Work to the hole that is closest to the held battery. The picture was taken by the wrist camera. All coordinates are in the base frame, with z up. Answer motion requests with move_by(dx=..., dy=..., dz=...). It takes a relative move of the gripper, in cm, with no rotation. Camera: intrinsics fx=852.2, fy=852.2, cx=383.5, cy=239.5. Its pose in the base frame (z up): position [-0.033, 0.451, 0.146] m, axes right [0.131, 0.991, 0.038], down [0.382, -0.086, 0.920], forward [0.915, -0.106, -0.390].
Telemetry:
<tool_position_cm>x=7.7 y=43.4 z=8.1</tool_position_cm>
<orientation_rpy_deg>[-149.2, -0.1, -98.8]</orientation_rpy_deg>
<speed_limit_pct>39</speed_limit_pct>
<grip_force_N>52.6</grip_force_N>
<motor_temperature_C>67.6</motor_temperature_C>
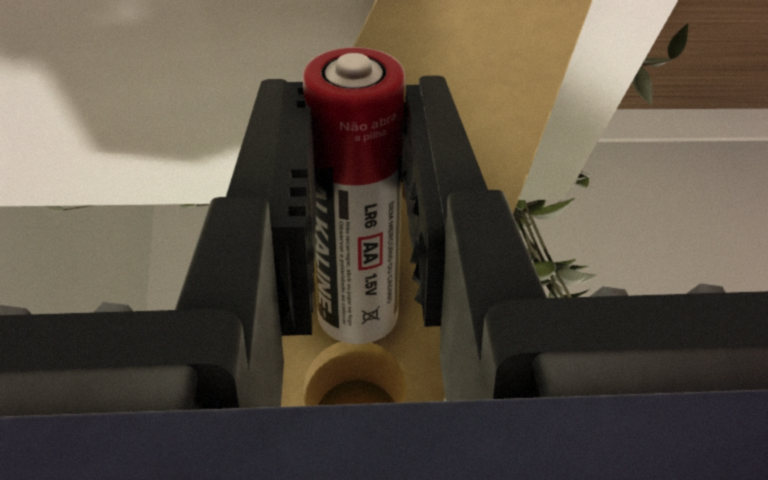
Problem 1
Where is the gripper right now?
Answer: x=7.7 y=43.4 z=8.1

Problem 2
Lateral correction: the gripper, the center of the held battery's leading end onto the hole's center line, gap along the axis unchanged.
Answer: move_by(dx=0.0, dy=-0.1, dz=1.2)
